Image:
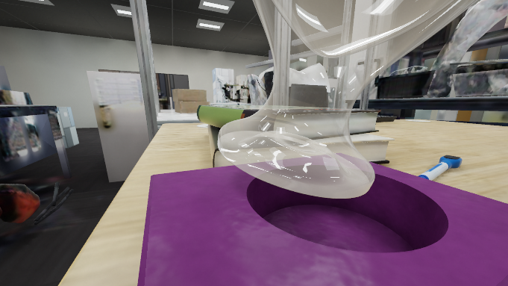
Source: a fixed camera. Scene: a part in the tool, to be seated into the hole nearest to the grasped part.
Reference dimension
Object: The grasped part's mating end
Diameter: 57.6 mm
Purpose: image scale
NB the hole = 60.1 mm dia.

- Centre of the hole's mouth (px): (335, 191)
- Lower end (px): (293, 156)
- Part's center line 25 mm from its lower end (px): (314, 89)
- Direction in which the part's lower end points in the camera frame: [-0.25, 0.90, 0.35]
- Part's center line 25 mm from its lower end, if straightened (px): (297, 87)
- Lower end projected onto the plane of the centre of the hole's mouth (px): (292, 177)

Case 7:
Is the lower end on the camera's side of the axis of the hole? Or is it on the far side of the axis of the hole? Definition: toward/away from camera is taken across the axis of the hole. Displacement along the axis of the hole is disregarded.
Far side

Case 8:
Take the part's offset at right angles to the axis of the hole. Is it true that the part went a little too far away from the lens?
Yes

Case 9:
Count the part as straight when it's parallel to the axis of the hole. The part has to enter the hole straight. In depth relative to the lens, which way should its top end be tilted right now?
Away from the lens

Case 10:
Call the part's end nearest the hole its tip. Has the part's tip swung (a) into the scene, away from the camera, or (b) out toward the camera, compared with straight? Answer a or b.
a
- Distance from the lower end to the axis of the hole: 1.81 cm
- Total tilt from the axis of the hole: 14 deg
